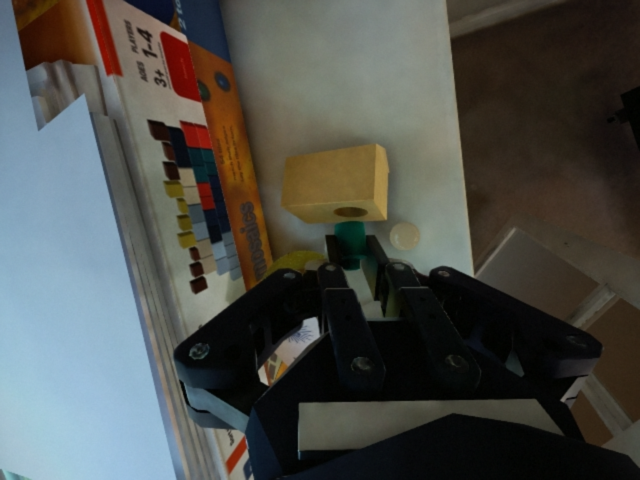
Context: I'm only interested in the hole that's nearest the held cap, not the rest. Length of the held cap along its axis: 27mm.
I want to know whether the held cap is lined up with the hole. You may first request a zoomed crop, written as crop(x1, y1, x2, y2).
crop(310, 200, 410, 300)
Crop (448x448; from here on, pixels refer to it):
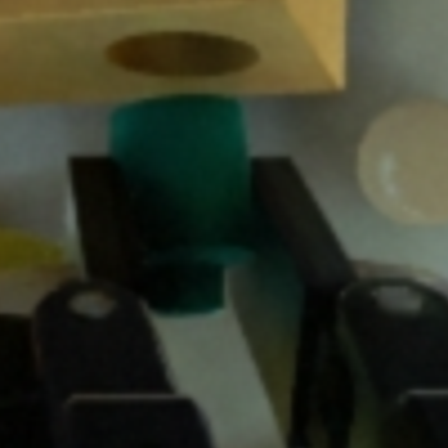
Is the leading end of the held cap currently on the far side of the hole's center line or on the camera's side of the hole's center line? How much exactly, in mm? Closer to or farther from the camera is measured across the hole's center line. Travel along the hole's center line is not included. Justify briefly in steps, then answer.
Leading end at [175, 109], hole at [180, 55]
Gap along the axis ≈ 5.6 mm
Pushed straight in, it lands at [177, 69]
Its miss has a component of 14.3 px away from the camera
Scale that way ≈ 2.39 px/mm
Offset = 14.3 / 2.39 = 6.0 mm
So: far side, 6.0 mm
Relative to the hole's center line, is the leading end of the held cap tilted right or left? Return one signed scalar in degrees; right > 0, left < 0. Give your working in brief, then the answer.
Leading end at [175, 109]
20 mm back along its center line: [181, 257]
If it were straight, that would be at [166, 257]
The difference has a component of 15.0 px right
At about 7.72 px/mm, that's 15.0 / 7.72 = 1.9 mm
Its tail end leans asin(1.9 / 20) = 5° that way, so its leading end points left
So: -5
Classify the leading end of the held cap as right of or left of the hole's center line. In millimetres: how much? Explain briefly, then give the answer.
Leading end at [175, 109], hole at [180, 55]
Gap along the axis ≈ 5.6 mm
Pushed straight in, it lands at [177, 69]
Its miss has a component of 2.6 px left
Scale that way ≈ 7.59 px/mm
Offset = 2.6 / 7.59 = 0.3 mm
So: left, 0.3 mm
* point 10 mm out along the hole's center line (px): [176, 129]
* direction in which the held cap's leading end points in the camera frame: [-0.02, -0.98, 0.22]
